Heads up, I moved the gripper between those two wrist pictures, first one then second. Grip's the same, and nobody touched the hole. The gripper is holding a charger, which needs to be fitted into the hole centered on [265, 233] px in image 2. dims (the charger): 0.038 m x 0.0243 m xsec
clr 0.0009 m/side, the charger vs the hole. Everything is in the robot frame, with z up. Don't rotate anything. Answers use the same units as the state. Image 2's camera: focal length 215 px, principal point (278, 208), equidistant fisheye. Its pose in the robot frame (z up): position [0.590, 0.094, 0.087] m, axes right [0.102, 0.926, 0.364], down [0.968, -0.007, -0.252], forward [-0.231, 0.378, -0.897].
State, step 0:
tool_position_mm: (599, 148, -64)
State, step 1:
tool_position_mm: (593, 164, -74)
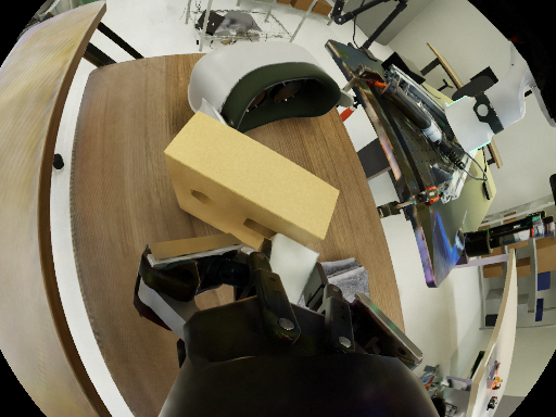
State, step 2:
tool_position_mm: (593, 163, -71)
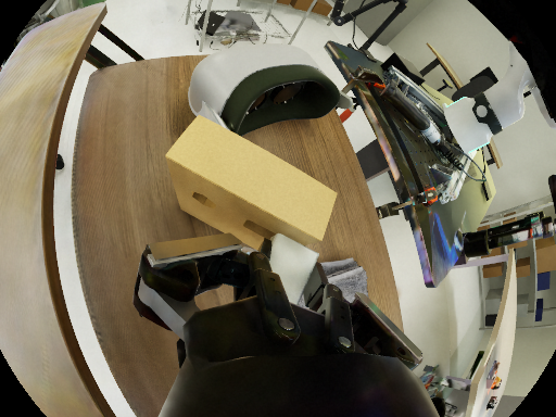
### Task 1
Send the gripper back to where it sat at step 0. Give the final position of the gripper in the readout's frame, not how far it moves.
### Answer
(599, 148, -64)
